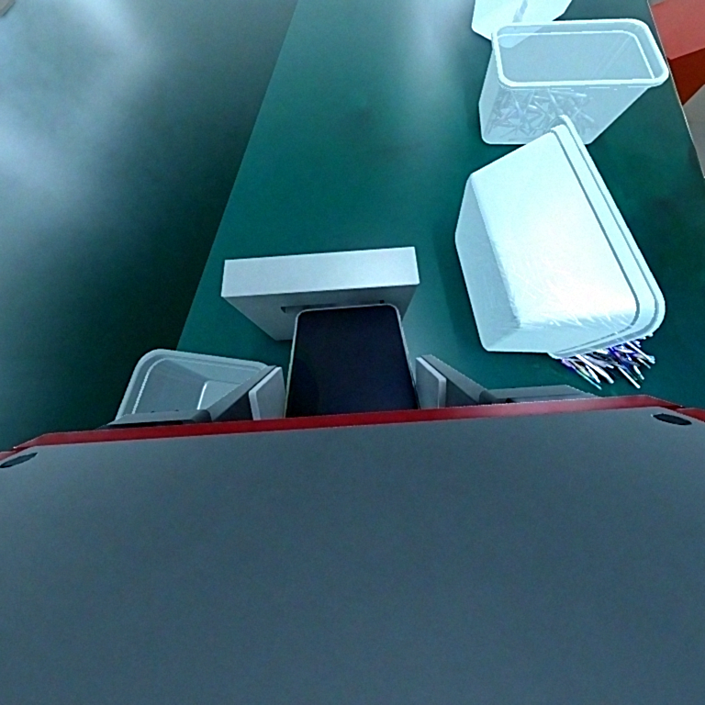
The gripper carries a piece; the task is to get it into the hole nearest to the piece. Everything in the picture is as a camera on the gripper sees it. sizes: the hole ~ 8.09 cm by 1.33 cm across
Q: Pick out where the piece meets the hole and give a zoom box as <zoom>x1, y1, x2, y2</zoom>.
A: <zoom>240, 230, 470, 460</zoom>
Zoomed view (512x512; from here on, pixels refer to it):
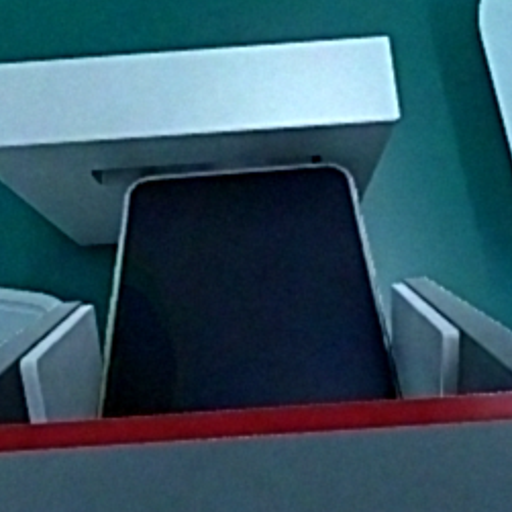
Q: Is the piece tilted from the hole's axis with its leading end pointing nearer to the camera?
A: No
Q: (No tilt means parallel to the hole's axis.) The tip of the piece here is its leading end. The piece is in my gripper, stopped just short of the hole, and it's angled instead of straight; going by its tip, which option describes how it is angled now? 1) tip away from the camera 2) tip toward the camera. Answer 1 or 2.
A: 1
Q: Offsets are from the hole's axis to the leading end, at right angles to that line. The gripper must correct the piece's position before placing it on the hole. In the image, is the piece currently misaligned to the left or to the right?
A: To the right
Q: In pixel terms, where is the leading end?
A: (238, 176)
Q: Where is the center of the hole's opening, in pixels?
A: (207, 171)
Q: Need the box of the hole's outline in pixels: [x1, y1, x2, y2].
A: [88, 154, 323, 186]
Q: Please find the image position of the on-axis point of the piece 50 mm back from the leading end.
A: (243, 298)
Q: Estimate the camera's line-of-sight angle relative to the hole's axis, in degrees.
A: 64°
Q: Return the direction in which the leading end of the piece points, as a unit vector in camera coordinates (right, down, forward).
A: [-0.05, -0.82, 0.57]
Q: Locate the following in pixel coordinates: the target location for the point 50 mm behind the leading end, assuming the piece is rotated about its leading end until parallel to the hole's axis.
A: (245, 317)
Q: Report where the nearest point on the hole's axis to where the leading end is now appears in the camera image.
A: (207, 179)
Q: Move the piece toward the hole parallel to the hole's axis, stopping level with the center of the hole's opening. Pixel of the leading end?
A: (237, 169)
